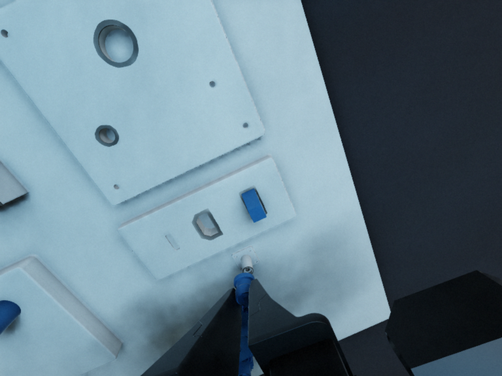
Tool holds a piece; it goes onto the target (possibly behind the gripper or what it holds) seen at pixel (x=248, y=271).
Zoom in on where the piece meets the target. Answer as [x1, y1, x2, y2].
[190, 220, 290, 320]
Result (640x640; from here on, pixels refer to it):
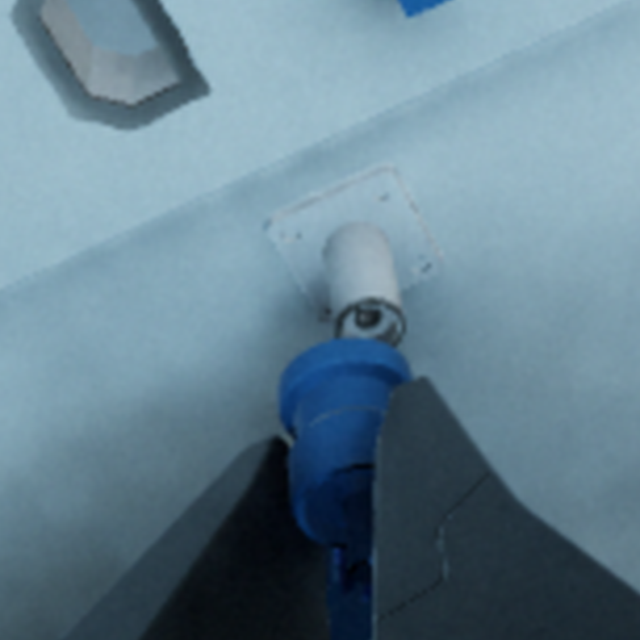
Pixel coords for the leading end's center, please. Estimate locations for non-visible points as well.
(345, 383)
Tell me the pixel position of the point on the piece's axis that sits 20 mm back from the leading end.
(365, 551)
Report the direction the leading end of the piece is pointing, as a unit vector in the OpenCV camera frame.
[-0.12, -0.46, 0.88]
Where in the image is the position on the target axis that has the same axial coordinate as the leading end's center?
(383, 403)
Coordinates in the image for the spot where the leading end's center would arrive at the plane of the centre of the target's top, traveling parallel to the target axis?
(334, 310)
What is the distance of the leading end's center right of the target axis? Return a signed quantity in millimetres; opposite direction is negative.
-3.7
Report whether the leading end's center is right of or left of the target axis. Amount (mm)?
Left, 3.7 mm
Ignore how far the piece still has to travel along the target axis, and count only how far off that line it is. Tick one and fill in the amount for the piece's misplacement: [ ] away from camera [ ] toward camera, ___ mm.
Toward camera, 3.8 mm
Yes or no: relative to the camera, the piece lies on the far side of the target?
No
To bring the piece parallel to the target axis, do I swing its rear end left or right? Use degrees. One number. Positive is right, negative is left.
+1
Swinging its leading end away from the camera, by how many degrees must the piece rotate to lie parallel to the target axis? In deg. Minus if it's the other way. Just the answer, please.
+8
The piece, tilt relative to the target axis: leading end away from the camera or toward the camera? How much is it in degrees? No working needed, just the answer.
Toward, 8°
